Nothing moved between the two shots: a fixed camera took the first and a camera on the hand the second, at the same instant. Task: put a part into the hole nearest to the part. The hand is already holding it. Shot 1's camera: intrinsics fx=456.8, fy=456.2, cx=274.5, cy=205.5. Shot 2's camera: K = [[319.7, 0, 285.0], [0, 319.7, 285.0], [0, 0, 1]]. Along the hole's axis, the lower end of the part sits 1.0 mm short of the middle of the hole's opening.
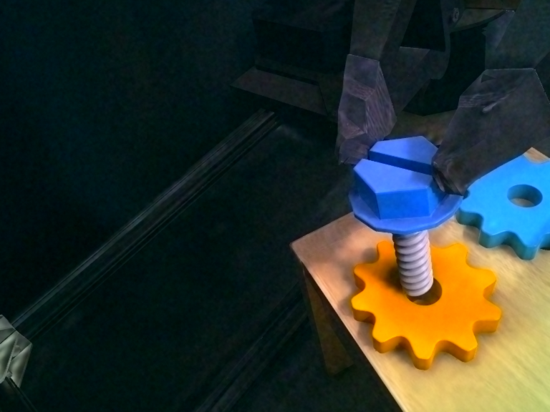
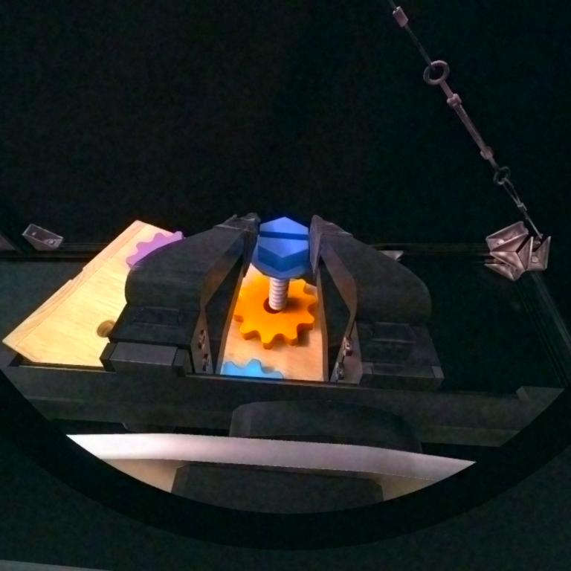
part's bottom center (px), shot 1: [416, 285]
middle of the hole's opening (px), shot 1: [422, 289]
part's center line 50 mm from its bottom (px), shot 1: [401, 187]
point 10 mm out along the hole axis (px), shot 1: [423, 274]
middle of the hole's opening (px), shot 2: [274, 304]
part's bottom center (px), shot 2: [277, 303]
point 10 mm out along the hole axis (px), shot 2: [272, 295]
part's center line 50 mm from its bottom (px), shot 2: [282, 248]
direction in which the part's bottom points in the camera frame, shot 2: [-0.07, 0.59, 0.80]
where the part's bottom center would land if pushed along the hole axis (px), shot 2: [277, 303]
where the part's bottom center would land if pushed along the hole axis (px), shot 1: [416, 287]
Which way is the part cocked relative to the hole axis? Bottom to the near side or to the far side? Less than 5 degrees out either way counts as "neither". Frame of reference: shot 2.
neither
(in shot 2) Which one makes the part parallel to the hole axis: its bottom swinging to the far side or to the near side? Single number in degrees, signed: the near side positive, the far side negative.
+1.0
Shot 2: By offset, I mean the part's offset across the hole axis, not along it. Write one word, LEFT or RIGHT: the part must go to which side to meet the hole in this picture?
LEFT
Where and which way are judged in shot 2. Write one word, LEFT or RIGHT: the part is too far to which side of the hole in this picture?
RIGHT
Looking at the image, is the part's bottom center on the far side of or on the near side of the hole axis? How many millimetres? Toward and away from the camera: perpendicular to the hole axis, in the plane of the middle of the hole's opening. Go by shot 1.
far side, 0.7 mm
